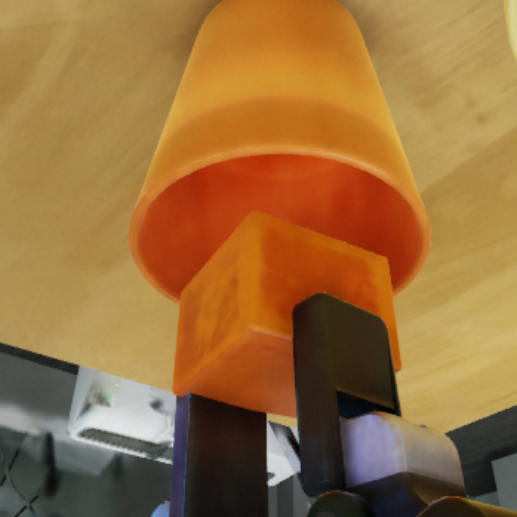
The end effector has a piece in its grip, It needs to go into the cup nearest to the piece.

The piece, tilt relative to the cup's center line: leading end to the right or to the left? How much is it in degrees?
left, 1°
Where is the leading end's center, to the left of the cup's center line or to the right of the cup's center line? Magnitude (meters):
right, 0.0001 m
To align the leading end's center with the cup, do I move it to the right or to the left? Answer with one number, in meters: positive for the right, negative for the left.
-0.0001
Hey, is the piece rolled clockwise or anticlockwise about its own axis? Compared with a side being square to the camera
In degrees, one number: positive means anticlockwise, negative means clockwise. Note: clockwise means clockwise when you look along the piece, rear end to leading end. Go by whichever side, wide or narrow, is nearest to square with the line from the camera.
-33
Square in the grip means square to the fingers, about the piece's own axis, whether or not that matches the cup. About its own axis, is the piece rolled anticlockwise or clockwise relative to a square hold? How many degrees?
anticlockwise, 10°
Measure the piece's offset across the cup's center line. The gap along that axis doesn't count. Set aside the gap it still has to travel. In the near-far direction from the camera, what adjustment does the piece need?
Move it farther from the camera.
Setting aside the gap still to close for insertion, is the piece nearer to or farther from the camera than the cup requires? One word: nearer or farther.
nearer
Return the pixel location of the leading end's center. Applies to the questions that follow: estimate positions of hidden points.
[280, 274]
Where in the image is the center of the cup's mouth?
[280, 253]
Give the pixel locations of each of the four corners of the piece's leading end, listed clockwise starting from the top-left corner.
[252, 206], [390, 256], [302, 327], [176, 292]
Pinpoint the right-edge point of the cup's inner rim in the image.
[419, 252]
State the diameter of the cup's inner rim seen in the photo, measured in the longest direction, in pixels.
283 px
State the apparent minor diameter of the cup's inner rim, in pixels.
170 px
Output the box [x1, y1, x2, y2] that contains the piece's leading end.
[176, 206, 390, 327]
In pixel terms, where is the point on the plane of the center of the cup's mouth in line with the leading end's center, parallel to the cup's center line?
[280, 233]
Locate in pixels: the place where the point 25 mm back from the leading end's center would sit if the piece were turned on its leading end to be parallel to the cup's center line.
[281, 371]
